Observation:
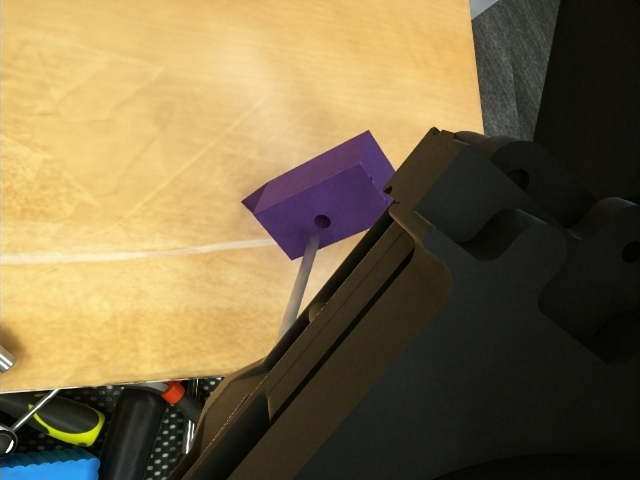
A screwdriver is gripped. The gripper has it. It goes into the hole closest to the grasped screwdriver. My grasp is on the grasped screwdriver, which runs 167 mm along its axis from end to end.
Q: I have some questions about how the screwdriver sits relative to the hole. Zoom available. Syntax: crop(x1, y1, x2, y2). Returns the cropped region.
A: crop(280, 190, 380, 290)
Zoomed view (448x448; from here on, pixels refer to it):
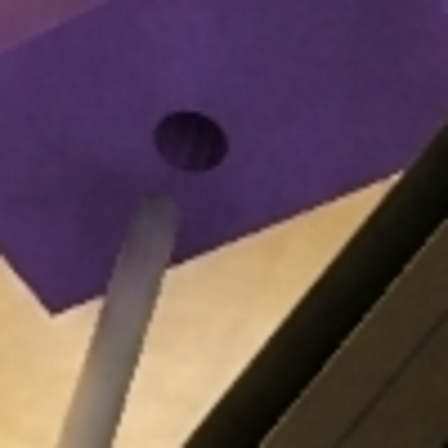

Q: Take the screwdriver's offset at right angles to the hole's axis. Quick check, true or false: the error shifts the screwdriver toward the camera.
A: False

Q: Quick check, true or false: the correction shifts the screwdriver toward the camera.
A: True

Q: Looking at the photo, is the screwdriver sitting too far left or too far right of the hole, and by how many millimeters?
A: Too far left, 0.9 mm

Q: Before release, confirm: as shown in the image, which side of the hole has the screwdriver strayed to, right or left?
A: Left

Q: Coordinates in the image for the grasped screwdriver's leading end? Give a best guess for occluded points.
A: [159, 208]

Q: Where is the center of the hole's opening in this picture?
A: [190, 142]

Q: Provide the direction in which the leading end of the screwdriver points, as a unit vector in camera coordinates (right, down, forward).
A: [0.18, -0.60, 0.78]

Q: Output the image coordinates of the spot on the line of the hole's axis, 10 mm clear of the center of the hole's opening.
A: [170, 205]

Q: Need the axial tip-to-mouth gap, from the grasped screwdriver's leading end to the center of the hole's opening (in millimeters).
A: 3.0

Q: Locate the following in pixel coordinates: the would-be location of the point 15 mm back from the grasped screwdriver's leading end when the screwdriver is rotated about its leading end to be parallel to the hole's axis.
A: [128, 307]

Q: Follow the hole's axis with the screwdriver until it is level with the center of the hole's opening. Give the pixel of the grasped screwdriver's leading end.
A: [165, 190]
